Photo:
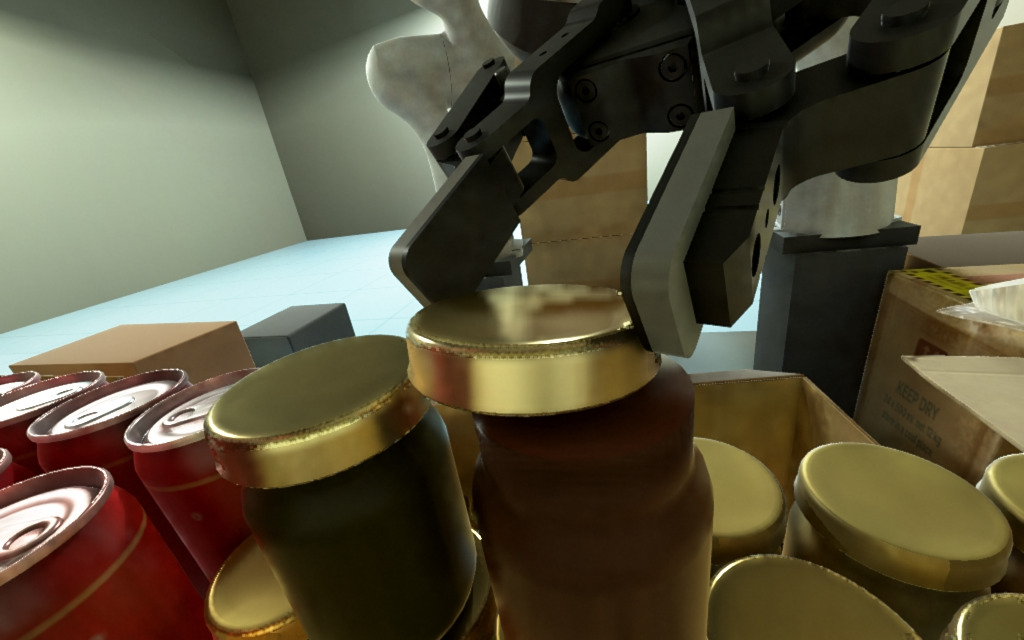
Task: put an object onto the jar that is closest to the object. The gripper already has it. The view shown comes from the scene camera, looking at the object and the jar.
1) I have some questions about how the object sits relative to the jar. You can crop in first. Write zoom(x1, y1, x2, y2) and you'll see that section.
zoom(290, 110, 820, 640)
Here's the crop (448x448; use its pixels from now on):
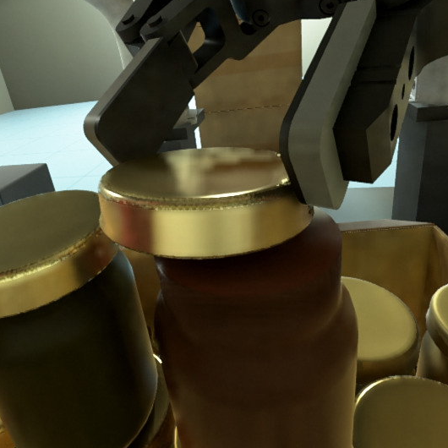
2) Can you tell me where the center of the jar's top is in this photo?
x=242, y=231
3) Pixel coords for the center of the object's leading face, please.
x=204, y=207
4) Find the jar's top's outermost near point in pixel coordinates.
x=256, y=296
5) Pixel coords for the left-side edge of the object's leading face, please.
x=104, y=212
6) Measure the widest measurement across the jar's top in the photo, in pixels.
191 px
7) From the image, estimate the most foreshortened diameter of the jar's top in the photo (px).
104 px
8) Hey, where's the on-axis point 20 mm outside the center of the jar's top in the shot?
x=234, y=152
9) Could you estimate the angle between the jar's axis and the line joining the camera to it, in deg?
58 degrees
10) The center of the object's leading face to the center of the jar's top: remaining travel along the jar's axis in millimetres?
4.6 mm
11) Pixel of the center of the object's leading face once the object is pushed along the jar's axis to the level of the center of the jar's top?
x=206, y=223
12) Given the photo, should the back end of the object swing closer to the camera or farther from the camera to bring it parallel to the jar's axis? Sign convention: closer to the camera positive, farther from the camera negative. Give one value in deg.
6
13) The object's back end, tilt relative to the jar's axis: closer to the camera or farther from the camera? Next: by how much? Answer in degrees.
Farther, 6 degrees
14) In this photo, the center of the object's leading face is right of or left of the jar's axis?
Left
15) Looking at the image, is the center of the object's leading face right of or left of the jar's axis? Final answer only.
Left
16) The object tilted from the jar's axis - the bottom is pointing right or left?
Left
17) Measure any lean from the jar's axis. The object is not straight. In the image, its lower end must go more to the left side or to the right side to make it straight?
right
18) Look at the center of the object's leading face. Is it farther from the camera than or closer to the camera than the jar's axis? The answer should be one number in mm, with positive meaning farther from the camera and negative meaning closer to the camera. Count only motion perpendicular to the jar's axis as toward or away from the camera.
5.5
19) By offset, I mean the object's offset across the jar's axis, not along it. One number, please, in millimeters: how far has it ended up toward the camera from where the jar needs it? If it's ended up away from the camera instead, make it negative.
-5.5 mm
